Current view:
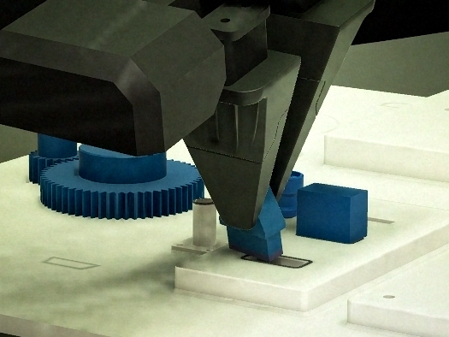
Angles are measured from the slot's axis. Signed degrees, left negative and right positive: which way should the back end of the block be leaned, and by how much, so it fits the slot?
+7°

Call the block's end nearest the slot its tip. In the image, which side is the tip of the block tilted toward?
Right

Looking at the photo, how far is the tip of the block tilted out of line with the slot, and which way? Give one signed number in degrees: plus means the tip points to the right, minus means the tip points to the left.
7°

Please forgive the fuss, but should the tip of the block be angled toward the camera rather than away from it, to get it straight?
Yes

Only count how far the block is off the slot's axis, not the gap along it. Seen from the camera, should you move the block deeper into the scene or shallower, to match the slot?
Shallower

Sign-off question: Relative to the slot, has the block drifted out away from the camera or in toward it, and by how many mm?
Out away from the camera, 4.7 mm

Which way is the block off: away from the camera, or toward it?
away

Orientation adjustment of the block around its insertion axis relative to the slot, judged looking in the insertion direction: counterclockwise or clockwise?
counterclockwise

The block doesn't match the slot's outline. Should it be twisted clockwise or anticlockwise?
anticlockwise

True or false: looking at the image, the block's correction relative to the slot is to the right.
True

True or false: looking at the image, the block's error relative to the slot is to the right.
False
